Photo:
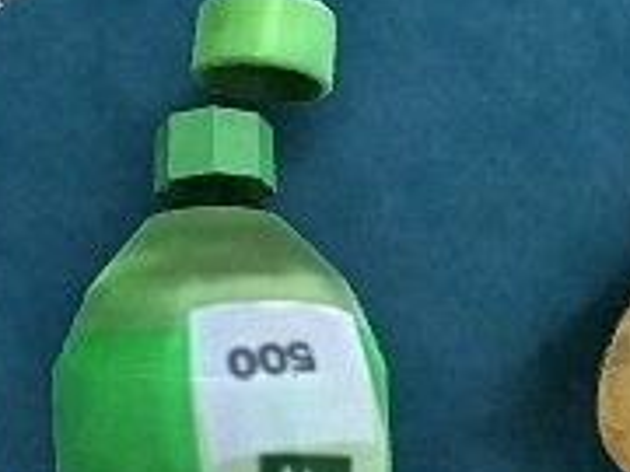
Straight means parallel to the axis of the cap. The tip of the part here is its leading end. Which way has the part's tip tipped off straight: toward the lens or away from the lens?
Away from the lens, by 10°.

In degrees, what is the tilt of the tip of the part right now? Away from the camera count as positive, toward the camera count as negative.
+10°

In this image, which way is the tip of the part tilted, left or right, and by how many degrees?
Left, 7 degrees

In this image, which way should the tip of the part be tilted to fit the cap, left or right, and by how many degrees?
Right, 7 degrees

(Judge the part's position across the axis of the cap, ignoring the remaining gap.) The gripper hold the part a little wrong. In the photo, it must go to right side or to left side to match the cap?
Right side

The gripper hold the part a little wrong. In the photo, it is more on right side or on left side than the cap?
Left side
